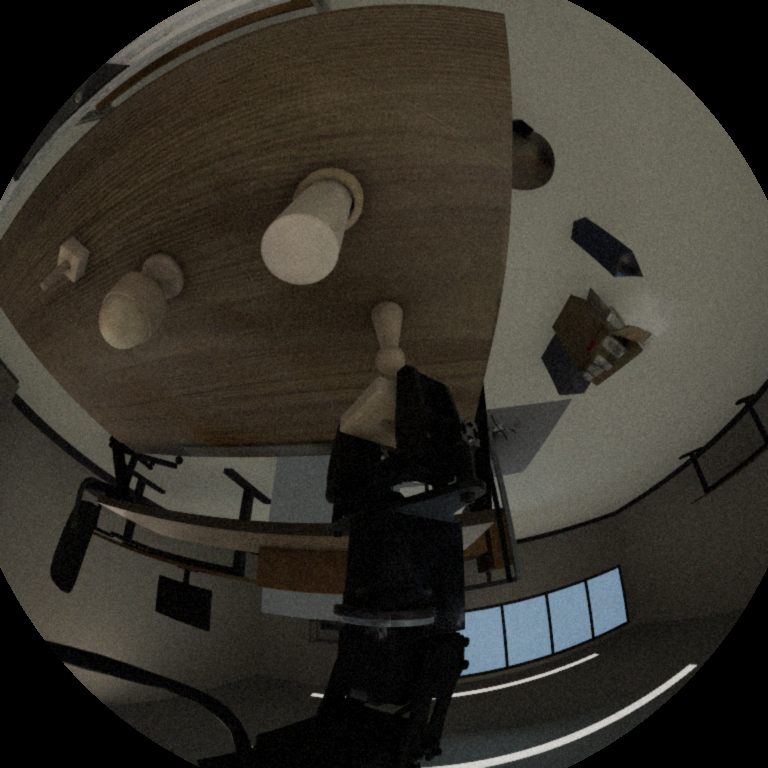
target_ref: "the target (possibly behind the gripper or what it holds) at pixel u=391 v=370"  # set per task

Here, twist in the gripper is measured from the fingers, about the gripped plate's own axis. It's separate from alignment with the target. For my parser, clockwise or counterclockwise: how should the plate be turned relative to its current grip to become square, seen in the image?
clockwise

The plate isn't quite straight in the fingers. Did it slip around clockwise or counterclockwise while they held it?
It slipped around counterclockwise, 6 degrees.

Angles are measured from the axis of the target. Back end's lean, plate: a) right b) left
b

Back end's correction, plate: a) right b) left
a

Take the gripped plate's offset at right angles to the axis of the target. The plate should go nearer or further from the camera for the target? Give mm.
Further, 6.6 mm.
